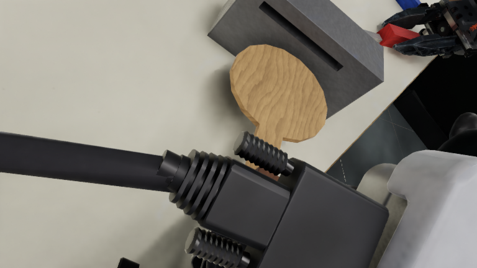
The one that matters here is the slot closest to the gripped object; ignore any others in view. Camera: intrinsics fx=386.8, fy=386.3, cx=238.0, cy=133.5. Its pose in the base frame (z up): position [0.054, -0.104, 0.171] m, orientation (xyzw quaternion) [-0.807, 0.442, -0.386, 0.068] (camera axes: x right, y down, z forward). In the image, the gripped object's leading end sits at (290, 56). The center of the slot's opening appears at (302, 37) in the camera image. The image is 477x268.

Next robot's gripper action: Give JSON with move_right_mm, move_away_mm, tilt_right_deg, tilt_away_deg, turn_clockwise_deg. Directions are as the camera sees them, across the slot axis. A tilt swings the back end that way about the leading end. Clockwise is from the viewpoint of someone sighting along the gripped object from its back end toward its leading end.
{"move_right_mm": 4.9, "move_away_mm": -10.7, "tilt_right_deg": 0, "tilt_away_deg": -4, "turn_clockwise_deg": 6}

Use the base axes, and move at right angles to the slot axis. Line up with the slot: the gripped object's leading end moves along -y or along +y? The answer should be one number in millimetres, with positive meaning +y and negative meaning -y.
+1.1

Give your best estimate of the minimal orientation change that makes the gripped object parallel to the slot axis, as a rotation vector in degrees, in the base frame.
[0, 4, -2]

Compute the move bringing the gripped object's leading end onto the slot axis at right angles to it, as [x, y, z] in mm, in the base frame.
[-0.1, 1.1, 11.7]

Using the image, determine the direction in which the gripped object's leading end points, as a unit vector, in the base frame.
[0.99, 0.12, 0.07]
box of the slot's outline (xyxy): [258, 0, 343, 71]
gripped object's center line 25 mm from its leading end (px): (283, 81)
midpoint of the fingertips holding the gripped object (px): (252, 207)
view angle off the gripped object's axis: 40°
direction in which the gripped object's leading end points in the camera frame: [0.25, -0.76, 0.60]
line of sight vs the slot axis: 33°
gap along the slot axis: 7.8 mm
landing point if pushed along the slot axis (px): (291, 49)
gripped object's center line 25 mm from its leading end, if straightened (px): (284, 79)
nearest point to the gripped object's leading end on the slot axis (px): (300, 44)
